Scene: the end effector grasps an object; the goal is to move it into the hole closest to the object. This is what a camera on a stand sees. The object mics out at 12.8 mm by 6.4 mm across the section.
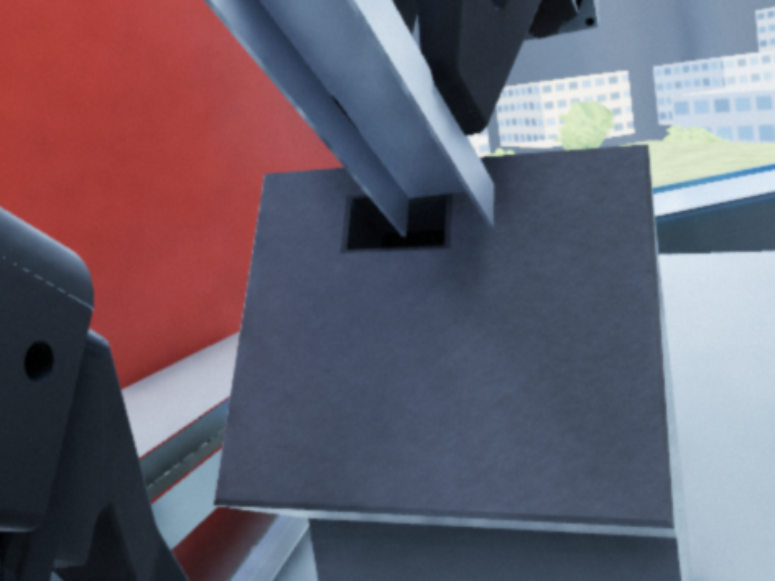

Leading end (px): [447, 210]
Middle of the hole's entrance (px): [396, 221]
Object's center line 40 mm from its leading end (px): [316, 20]
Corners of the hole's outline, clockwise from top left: [351, 198], [446, 192], [444, 245], [346, 249]
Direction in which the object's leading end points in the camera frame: [0.34, 0.48, 0.81]
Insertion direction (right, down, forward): [0.28, 0.42, 0.86]
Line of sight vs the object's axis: 33°
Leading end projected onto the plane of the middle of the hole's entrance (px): [453, 218]
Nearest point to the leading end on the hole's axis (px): [390, 213]
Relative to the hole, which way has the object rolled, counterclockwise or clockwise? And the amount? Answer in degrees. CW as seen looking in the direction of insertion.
Counterclockwise, 1°
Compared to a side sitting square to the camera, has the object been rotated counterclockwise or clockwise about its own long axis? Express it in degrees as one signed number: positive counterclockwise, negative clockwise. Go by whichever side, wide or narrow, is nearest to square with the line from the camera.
-33
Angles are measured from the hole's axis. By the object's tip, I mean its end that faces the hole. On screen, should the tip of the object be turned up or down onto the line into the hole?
up
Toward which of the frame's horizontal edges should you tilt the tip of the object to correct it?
Toward the top edge
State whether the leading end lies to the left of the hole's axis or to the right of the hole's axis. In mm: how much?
Right, 8.3 mm
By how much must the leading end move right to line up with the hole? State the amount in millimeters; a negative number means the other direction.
-8.3
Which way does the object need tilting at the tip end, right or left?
Left
